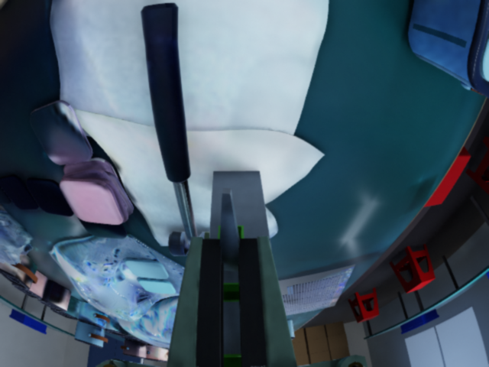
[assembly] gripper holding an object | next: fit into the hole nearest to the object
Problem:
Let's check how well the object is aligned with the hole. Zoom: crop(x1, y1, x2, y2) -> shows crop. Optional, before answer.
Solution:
crop(170, 220, 280, 330)
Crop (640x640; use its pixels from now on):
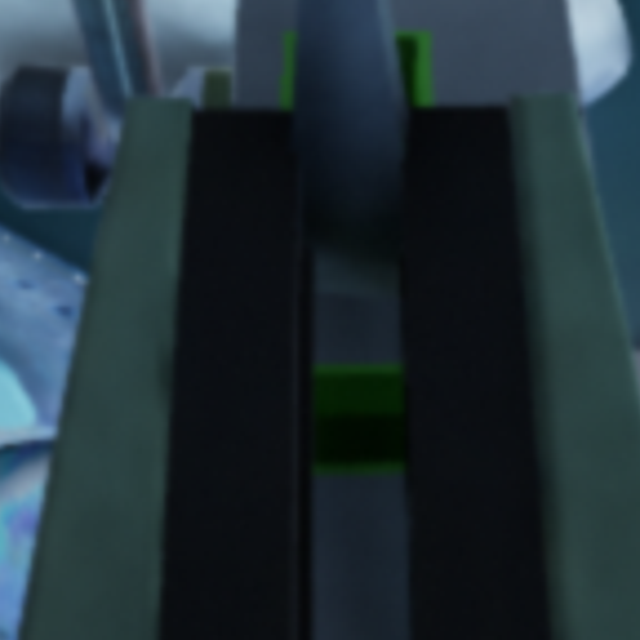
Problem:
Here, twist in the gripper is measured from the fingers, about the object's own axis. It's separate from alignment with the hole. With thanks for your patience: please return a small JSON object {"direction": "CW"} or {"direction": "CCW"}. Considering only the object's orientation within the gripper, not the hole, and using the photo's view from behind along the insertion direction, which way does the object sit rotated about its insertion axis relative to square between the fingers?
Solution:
{"direction": "CW"}
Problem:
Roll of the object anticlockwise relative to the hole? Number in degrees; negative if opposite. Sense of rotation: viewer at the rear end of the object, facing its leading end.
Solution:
-7
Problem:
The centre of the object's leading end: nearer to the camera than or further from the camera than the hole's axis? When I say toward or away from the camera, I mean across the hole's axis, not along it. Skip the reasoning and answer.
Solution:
Further
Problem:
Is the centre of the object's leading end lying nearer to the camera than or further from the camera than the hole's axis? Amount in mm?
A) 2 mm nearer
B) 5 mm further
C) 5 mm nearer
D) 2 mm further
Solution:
B
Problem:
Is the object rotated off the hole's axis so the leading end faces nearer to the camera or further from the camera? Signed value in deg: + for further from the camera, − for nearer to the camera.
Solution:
6
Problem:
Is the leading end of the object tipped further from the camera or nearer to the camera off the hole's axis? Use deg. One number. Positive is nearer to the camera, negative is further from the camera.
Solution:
-6
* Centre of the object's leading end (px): [361, 275]
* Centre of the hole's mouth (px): [365, 418]
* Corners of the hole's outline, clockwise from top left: [293, 374], [435, 371], [441, 461], [293, 465]
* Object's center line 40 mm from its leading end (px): [345, 53]
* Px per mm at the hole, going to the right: 9.9
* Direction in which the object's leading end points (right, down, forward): [-0.02, 0.66, 0.75]
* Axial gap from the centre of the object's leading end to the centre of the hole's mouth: 24 mm
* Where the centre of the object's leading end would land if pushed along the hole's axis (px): [363, 375]
